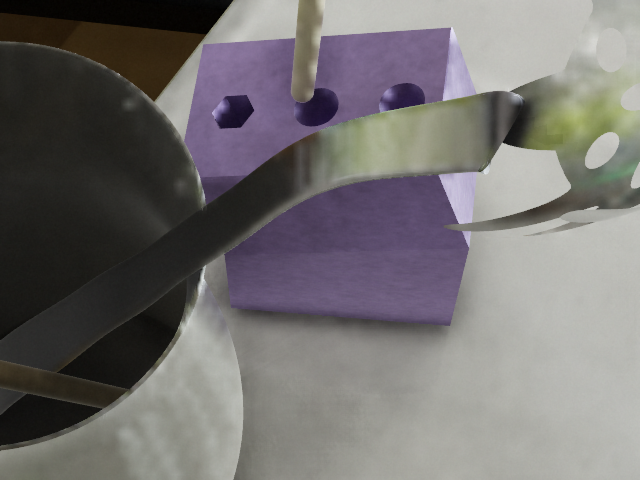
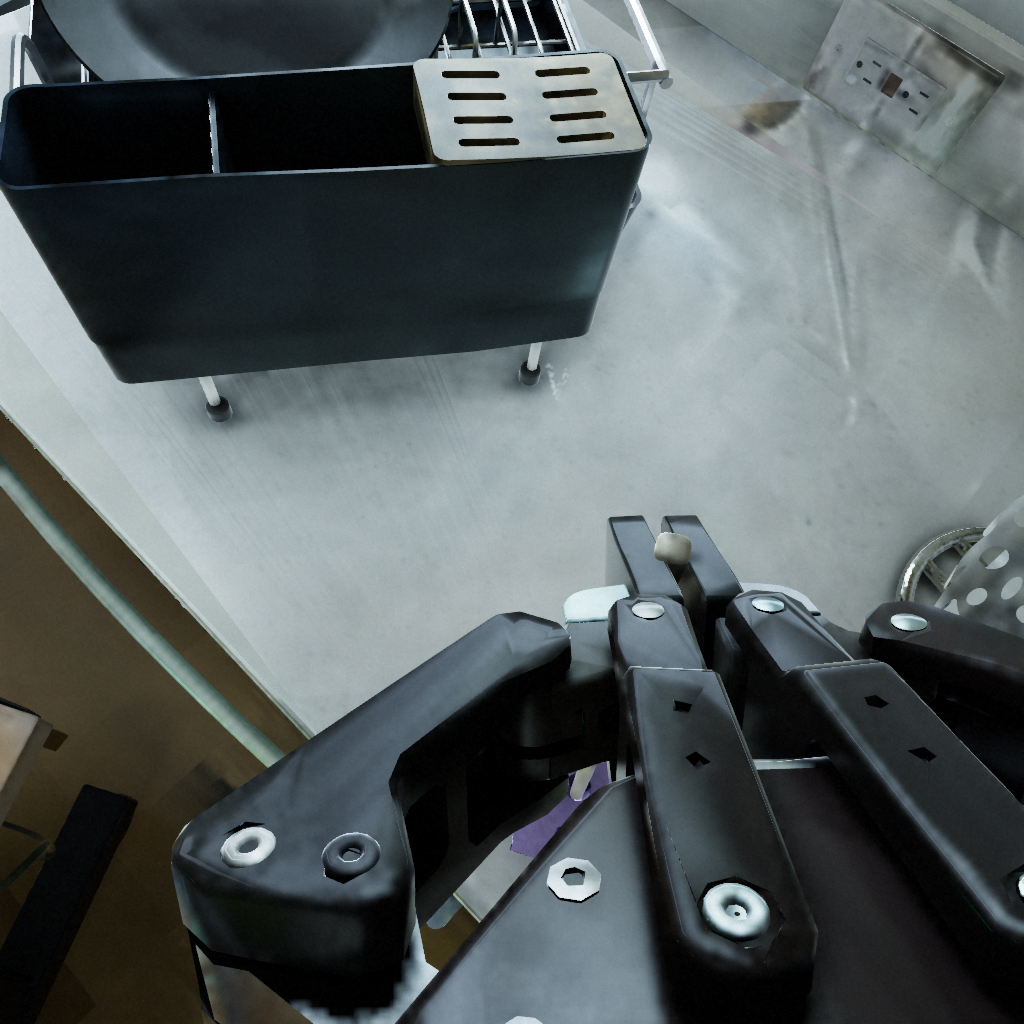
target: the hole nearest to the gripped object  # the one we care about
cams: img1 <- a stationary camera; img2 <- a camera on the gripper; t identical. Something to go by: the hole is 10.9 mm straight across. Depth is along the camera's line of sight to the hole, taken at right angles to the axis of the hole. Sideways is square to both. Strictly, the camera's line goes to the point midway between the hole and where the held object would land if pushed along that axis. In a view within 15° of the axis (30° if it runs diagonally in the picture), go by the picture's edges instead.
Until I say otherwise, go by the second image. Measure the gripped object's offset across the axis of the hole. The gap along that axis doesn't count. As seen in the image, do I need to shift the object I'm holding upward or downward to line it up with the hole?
upward
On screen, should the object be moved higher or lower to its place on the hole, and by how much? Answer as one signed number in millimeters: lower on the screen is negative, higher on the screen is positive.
+2 mm
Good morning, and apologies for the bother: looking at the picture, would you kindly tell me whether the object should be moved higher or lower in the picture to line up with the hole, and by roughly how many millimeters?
Higher, by 2 mm
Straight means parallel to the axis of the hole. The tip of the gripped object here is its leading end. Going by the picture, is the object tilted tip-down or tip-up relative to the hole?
tip-down
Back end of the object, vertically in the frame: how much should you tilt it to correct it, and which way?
19°, down
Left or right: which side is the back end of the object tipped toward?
Right
